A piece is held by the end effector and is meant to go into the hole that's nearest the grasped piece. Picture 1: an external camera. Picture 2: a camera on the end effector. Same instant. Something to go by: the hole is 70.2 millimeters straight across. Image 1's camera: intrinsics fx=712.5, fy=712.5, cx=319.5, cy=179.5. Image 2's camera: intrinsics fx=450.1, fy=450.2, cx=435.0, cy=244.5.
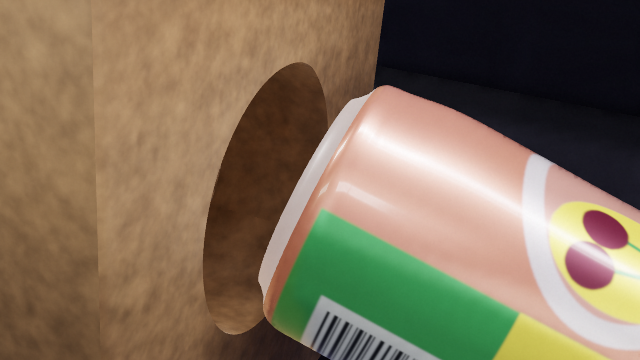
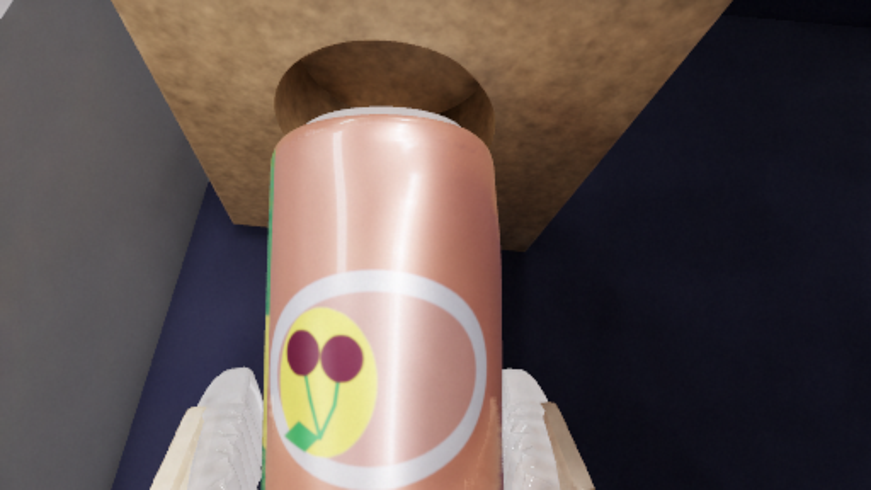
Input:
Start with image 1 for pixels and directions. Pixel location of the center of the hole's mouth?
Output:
(275, 199)
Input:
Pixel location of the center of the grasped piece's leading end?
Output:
(308, 190)
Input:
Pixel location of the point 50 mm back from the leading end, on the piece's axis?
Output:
(490, 286)
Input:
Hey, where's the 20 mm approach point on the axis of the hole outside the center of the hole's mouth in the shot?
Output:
(348, 218)
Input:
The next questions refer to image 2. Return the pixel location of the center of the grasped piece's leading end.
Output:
(386, 141)
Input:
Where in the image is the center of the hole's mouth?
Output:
(386, 128)
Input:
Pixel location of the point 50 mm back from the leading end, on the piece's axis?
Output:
(386, 305)
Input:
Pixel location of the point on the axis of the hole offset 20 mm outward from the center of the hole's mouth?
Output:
(381, 180)
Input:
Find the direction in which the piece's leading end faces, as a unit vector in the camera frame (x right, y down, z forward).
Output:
[-0.01, -0.99, 0.13]
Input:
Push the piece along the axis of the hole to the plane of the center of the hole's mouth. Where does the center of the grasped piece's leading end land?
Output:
(388, 119)
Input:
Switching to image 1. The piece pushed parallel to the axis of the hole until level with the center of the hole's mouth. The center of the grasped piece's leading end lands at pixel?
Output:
(276, 182)
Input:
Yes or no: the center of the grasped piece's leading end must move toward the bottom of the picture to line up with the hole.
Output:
Yes
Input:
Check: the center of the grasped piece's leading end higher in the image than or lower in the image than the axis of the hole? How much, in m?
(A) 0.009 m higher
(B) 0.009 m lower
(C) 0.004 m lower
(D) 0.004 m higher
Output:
D
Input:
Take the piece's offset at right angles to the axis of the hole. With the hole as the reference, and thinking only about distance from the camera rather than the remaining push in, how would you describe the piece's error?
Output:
Closer to the camera than the target
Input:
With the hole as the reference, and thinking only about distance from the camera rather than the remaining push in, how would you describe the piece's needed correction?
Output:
Further from the camera
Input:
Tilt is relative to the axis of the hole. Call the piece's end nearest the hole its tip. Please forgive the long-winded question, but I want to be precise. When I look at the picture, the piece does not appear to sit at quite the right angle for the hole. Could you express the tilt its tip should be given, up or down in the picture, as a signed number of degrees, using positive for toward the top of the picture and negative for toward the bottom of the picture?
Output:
-13°
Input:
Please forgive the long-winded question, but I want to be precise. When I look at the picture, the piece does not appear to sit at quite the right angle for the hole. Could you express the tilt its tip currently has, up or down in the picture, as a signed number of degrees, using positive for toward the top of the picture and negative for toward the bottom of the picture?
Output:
+13°
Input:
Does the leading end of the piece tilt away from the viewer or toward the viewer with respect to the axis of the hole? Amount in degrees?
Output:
Toward, 13°
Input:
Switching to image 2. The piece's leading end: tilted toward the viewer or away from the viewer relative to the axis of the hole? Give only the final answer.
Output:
Toward
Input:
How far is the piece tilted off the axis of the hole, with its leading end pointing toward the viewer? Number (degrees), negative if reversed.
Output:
17
